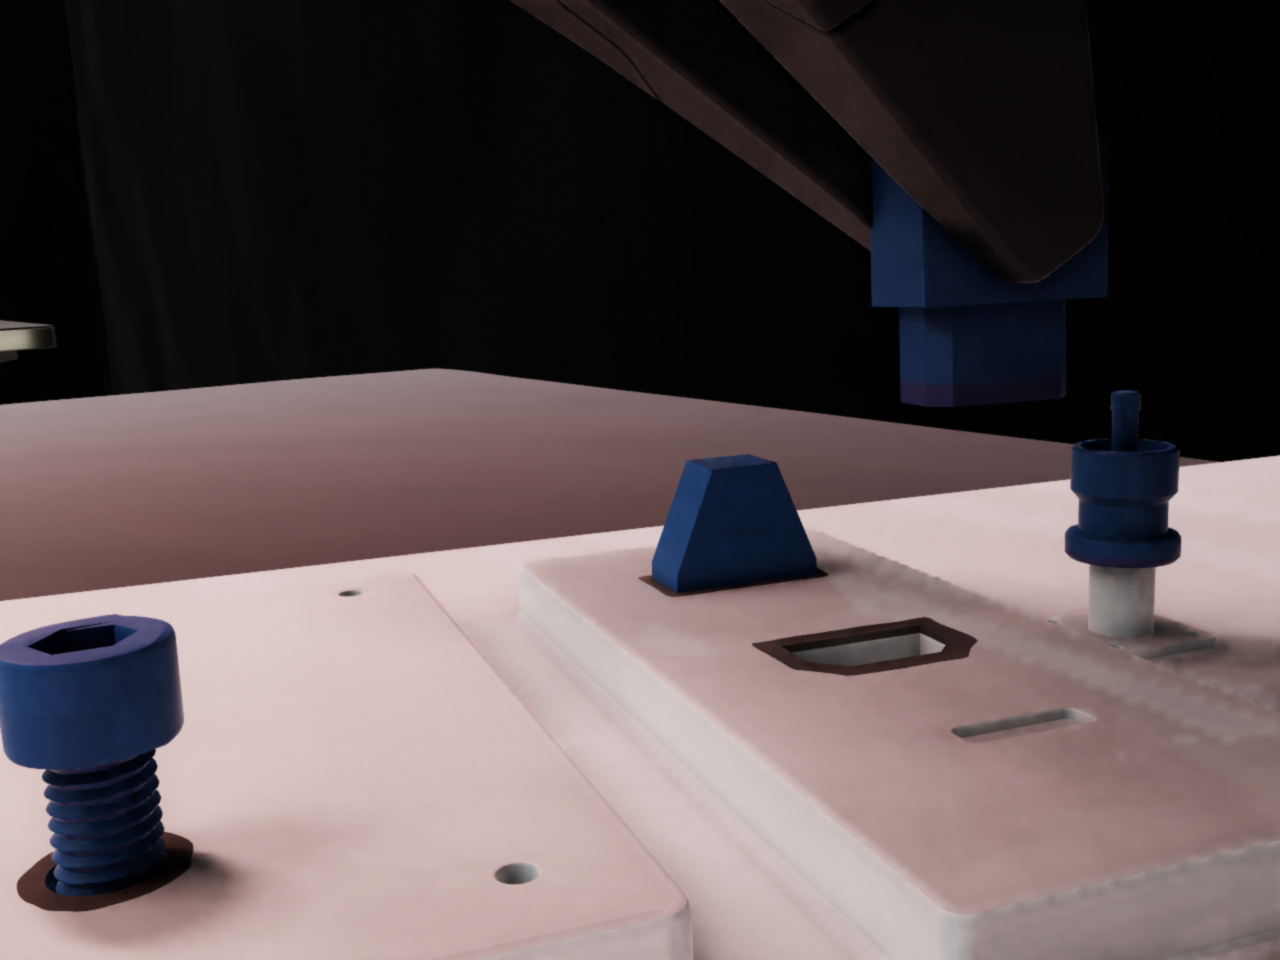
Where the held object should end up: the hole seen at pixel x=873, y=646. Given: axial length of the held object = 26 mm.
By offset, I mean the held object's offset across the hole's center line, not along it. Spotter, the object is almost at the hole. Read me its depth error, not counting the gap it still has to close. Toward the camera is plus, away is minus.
+2 mm

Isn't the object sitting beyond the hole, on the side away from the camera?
No

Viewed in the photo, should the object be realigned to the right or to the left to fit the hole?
Left
